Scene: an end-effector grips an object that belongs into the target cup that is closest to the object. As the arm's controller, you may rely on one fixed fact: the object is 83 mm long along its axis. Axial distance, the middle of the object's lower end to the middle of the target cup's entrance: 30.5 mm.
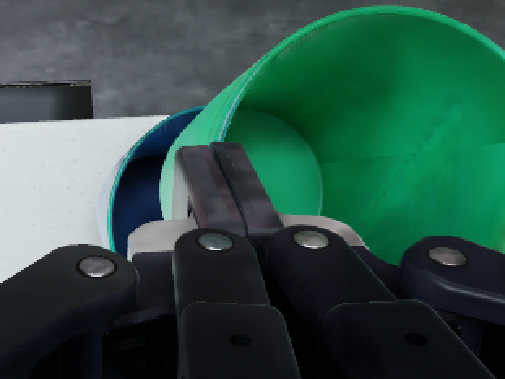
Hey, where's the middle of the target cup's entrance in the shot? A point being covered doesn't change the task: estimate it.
x=223, y=221
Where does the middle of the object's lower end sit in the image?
x=242, y=191
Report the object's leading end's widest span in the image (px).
174
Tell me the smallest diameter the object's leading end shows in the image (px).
165
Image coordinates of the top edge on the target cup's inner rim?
x=232, y=108
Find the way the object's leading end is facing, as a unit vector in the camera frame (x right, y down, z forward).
[-0.14, 0.04, 0.99]
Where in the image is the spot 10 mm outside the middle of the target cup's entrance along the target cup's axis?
x=234, y=223
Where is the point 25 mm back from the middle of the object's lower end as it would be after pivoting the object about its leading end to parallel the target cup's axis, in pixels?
x=277, y=192
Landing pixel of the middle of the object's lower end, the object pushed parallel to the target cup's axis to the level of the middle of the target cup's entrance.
x=207, y=189
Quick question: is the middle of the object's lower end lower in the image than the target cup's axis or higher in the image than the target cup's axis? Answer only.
Higher
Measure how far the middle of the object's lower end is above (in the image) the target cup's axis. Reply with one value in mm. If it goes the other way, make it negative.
+10
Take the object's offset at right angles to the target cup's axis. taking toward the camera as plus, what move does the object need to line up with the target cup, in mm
-6 mm
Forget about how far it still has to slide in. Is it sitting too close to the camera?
Yes
